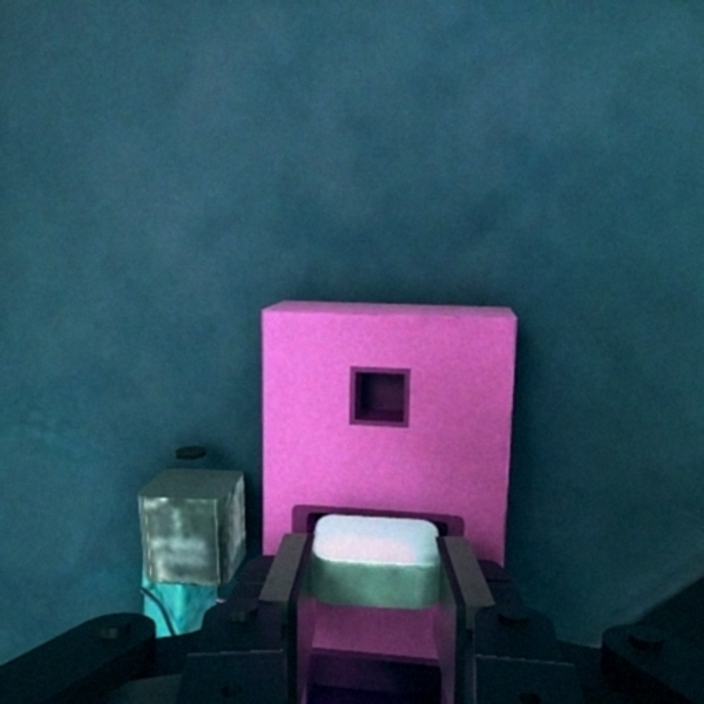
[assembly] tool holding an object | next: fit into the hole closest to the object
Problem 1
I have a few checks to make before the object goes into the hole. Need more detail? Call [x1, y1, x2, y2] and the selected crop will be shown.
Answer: [230, 390, 510, 670]
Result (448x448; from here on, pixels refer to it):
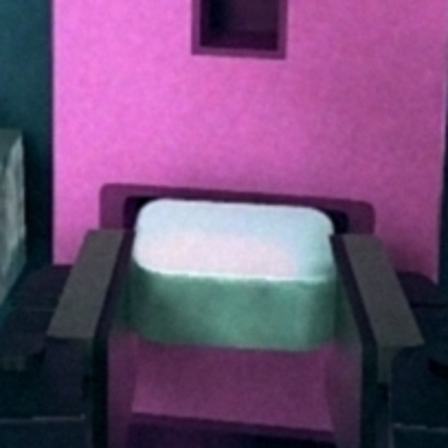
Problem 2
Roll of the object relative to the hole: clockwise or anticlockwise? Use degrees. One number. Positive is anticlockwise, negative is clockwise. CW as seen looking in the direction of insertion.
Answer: -1
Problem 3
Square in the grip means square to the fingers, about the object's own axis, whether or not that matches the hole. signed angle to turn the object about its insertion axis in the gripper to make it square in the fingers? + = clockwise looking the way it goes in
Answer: -2°
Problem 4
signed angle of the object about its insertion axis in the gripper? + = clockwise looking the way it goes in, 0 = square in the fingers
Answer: +2°
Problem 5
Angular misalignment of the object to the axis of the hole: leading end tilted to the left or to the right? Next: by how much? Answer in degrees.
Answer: 5° left
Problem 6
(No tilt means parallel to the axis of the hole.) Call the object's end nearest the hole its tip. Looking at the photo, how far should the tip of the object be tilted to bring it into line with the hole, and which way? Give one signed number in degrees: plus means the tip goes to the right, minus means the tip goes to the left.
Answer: 5°
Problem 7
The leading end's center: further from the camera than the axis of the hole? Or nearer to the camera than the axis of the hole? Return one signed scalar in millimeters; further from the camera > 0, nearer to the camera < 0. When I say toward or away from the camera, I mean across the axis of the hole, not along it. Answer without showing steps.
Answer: -4.4
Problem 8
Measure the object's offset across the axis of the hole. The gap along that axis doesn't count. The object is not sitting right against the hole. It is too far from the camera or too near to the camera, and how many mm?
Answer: Too near to the camera, by 4.4 mm.
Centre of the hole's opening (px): (233, 253)
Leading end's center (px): (233, 235)
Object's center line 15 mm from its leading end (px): (232, 285)
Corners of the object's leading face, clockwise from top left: (144, 198), (327, 208), (323, 272), (142, 262)
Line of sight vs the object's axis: 24°
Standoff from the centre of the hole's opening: 3.6 mm
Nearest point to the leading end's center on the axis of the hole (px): (231, 264)
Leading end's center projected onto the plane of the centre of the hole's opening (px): (236, 225)
